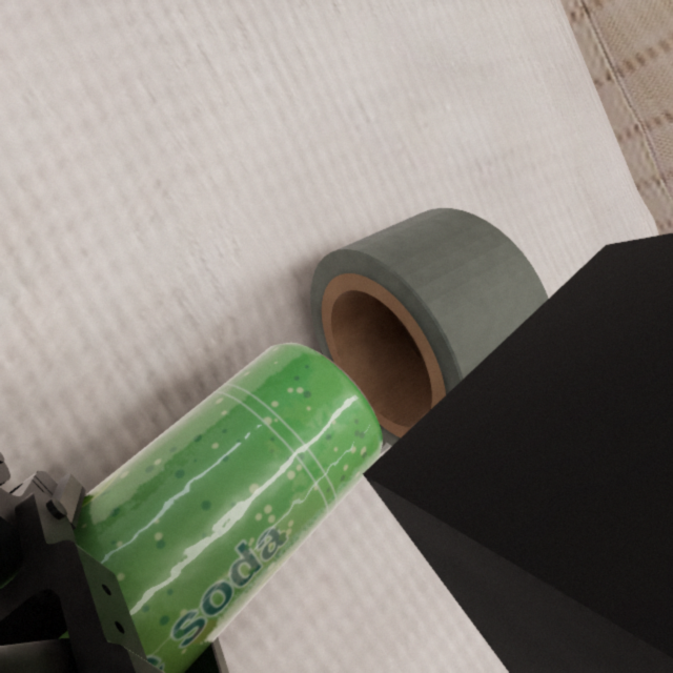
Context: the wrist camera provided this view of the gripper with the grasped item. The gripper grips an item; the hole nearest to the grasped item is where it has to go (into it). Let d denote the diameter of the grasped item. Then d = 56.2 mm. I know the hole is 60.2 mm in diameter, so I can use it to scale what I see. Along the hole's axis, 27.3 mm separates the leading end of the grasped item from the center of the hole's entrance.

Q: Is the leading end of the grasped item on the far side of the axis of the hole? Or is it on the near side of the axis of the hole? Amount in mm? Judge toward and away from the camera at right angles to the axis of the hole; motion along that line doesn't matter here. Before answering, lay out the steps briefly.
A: Leading end at [331, 396], hole at [377, 360]
Gap along the axis ≈ 27.3 mm
Pushed straight in, it lands at [386, 363]
Its miss has a component of 6.9 px to the near side
Scale that way ≈ 1.25 px/mm
Offset = 6.9 / 1.25 = 5.5 mm
Answer: near side, 5.5 mm

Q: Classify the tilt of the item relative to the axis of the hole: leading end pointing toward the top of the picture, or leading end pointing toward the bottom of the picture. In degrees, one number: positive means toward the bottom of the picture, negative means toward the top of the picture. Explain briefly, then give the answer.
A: Leading end at [331, 396]
50 mm back along its center line: [226, 494]
If it were straight, that would be at [208, 469]
The difference has a component of 30.6 px toward the bottom of the picture
At about 3.13 px/mm, that's 30.6 / 3.13 = 9.8 mm
Its back end leans asin(9.8 / 50) = 11° that way, so its leading end points toward the top of the picture
Answer: -11
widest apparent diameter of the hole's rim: 152 px
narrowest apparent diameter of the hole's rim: 75 px
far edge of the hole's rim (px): [349, 377]
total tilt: 11°
